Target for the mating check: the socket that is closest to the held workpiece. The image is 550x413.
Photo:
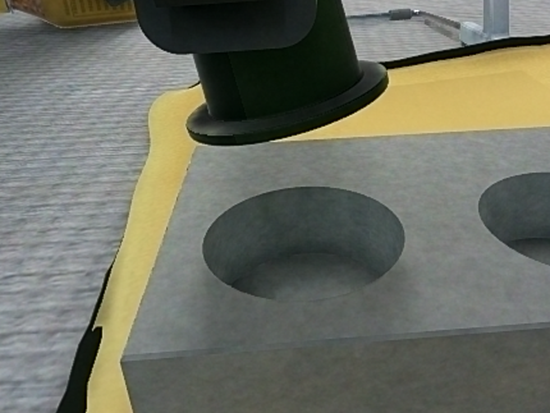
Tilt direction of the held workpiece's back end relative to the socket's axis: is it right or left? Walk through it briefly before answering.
Bottom at [289, 103]
10 mm back along its center line: [272, 45]
If it were straight, that would be at [285, 44]
The difference has a component of 12.8 px left
At about 6.25 px/mm, that's 12.8 / 6.25 = 2.0 mm
Its back end leans asin(2.0 / 10) = 12° that way, so its bottom points right
Answer: Left

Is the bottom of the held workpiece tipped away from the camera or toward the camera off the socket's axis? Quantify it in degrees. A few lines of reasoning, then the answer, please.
If it were straight, the held workpiece would be seen about 70° from end-on
It's seen about 74° from end-on
Its back end leans 74 - 70 = 4° away from the camera, so its bottom points toward the camera
Answer: Toward, 4°

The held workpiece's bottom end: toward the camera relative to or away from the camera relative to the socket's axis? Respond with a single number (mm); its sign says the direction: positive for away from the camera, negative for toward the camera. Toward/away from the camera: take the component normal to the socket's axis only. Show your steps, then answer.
Bottom at [289, 103], socket at [304, 234]
Gap along the axis ≈ 24.3 mm
Pushed straight in, it lands at [296, 226]
Its miss has a component of 8.6 px away from the camera
Scale that way ≈ 2.96 px/mm
Offset = 8.6 / 2.96 = 2.9 mm
Answer: +2.9
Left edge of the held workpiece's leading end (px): [190, 129]
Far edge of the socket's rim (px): [300, 186]
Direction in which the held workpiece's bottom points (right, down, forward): [0.23, 0.89, 0.38]
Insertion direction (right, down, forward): [0.02, 0.90, 0.43]
